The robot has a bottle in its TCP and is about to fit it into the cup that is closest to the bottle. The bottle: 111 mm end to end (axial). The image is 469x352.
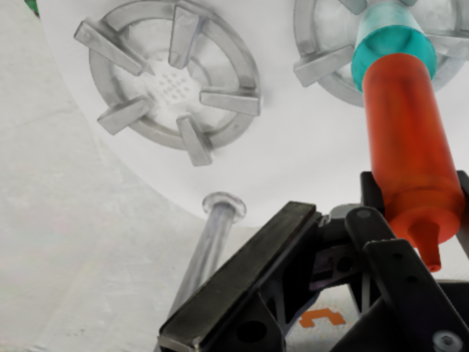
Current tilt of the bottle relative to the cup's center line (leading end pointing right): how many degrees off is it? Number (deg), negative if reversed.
-1.0
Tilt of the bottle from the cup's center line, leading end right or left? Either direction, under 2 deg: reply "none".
none
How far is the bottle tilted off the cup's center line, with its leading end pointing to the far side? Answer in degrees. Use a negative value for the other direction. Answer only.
-8.2
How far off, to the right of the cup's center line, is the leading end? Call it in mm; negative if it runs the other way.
0
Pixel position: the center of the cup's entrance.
(393, 68)
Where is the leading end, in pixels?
(395, 81)
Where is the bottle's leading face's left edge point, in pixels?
(362, 88)
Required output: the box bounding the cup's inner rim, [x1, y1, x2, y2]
[353, 28, 434, 104]
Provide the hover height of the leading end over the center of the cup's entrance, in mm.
16 mm
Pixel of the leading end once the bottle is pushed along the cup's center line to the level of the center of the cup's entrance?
(393, 69)
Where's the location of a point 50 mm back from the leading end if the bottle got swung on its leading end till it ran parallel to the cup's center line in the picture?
(403, 132)
